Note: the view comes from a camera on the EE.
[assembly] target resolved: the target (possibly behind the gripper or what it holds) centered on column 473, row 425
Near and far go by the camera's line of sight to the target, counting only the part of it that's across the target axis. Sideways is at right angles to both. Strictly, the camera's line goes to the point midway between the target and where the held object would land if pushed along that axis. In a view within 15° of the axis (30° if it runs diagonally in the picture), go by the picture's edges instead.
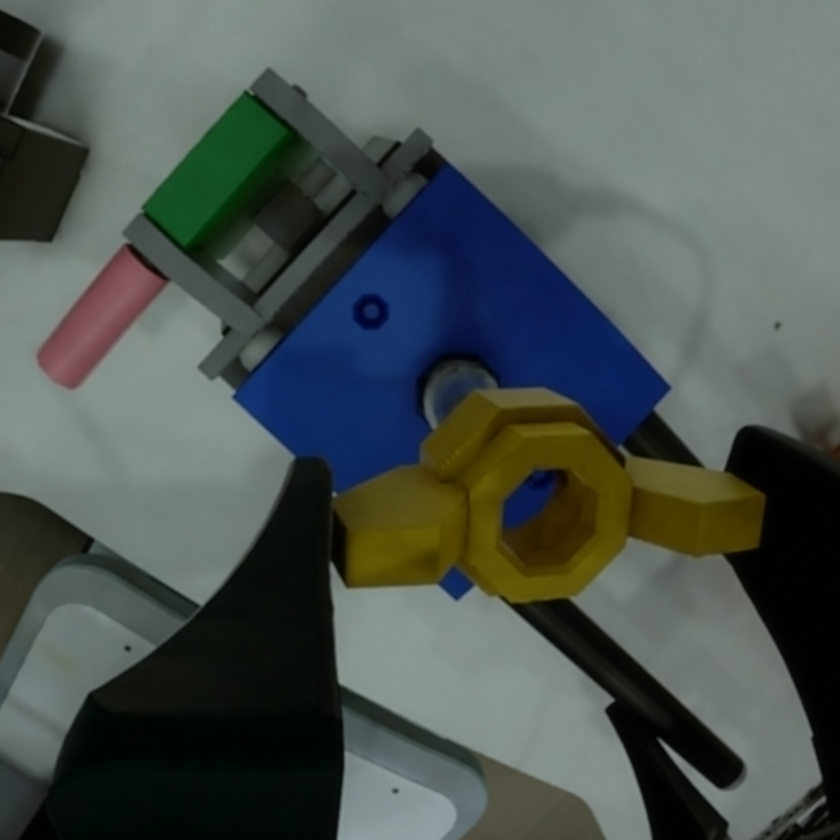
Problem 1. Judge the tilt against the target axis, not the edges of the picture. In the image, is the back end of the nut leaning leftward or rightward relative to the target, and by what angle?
Rightward, 8°
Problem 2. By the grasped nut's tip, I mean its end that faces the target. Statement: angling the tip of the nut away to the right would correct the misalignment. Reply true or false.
true
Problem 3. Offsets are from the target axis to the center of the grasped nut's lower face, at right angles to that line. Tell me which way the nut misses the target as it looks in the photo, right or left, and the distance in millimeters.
Right, 1.0 millimeters
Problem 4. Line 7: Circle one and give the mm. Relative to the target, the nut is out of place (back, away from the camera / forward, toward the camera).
Back, away from the camera, 5.0 mm
